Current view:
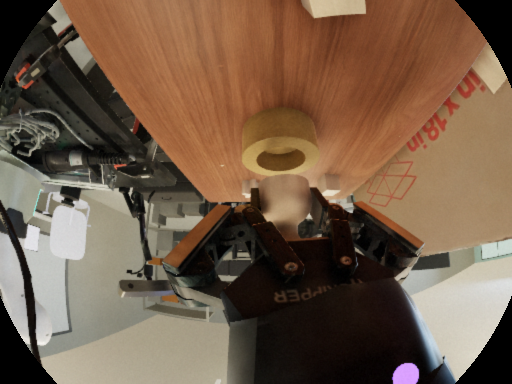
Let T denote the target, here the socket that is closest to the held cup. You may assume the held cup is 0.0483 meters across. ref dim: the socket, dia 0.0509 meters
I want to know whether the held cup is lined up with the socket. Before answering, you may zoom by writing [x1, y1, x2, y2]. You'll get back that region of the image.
[220, 70, 420, 270]
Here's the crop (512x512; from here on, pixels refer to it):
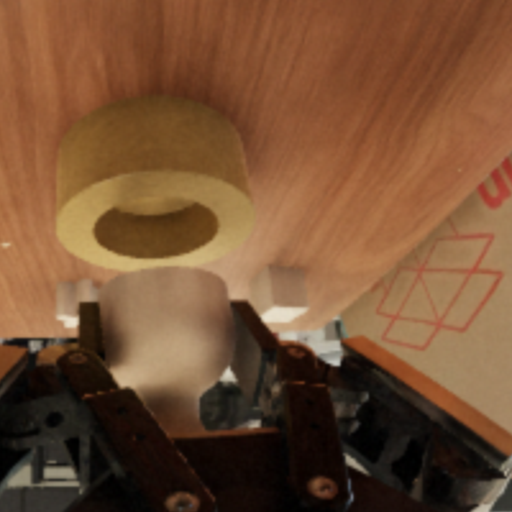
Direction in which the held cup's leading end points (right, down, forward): [-0.01, -0.94, 0.34]
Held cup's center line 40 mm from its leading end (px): [169, 406]
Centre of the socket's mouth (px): [156, 231]
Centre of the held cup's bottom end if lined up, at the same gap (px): [161, 306]
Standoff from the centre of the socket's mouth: 32.2 mm
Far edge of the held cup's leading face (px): [163, 315]
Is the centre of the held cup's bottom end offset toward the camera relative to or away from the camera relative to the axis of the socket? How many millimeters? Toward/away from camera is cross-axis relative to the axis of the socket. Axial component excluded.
Toward, 12.4 mm
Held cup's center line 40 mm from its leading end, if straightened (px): [168, 406]
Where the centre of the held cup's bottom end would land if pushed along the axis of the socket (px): [156, 215]
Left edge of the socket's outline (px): [93, 235]
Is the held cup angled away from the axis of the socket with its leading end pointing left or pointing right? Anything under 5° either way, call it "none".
none
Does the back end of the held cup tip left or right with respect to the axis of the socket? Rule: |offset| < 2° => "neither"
neither
